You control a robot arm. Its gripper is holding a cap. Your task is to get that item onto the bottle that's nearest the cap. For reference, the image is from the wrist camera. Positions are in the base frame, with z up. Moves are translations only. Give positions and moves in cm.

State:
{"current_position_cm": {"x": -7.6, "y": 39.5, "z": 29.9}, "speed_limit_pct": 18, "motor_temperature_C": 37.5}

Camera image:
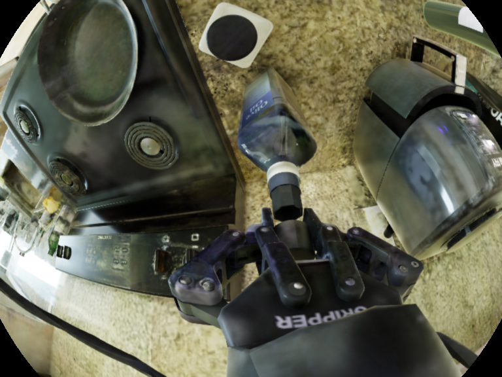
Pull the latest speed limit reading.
18%
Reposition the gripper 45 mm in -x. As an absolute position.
{"x": -12.1, "y": 39.5, "z": 29.9}
